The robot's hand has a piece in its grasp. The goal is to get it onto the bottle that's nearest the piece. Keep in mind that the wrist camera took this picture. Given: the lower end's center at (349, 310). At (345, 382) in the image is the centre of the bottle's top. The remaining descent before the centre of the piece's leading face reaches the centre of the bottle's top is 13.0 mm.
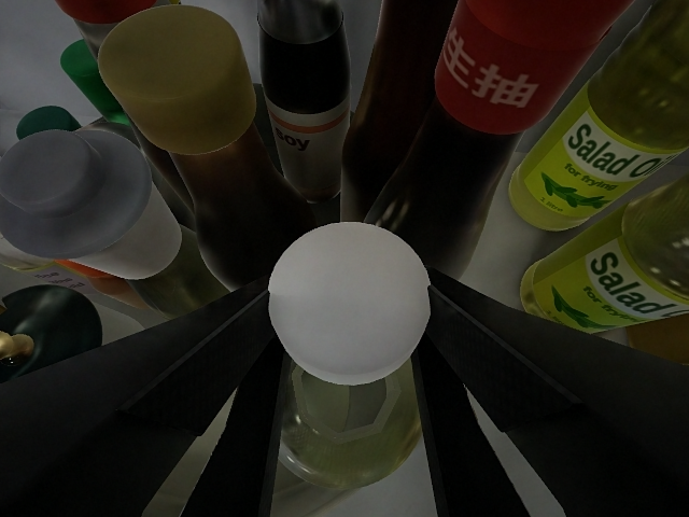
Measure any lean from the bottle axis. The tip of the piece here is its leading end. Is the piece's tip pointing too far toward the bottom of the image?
Yes
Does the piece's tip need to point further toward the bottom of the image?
No
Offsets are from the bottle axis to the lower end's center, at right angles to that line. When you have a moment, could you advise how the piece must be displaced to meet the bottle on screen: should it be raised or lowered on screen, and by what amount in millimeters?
Lowered, 14.3 mm
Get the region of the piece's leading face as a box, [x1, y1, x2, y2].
[277, 249, 422, 385]
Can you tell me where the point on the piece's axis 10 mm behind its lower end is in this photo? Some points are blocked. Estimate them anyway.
(349, 289)
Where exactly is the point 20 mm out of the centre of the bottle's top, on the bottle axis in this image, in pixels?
(348, 379)
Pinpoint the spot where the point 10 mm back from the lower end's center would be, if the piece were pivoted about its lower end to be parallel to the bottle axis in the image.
(351, 298)
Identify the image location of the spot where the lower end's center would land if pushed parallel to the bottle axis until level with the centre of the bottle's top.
(348, 322)
